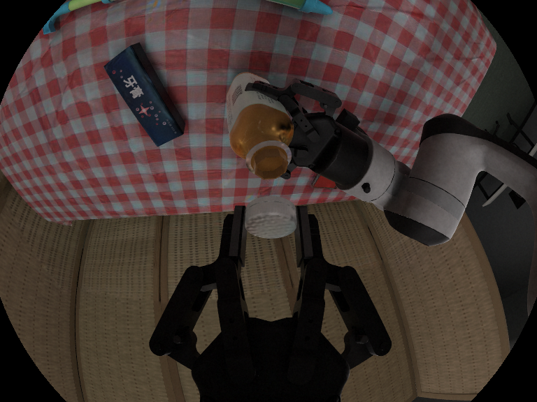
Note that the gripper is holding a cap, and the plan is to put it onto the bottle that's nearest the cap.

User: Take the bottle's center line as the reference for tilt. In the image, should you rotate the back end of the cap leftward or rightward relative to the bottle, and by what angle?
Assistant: Rightward, 11°

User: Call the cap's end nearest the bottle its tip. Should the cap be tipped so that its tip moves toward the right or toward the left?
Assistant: Its tip should move toward the left.

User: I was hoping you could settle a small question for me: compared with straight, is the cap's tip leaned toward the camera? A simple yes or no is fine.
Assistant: No

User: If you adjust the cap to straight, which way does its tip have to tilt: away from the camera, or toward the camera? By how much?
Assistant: Toward the camera, 3 degrees

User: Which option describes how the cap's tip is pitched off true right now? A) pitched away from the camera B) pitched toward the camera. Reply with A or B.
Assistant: A

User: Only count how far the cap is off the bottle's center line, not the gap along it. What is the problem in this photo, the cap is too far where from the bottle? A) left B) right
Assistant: A

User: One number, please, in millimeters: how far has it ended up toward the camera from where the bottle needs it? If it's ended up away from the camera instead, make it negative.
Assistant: +5 mm

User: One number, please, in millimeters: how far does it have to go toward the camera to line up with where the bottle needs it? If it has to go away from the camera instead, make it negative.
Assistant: -5 mm
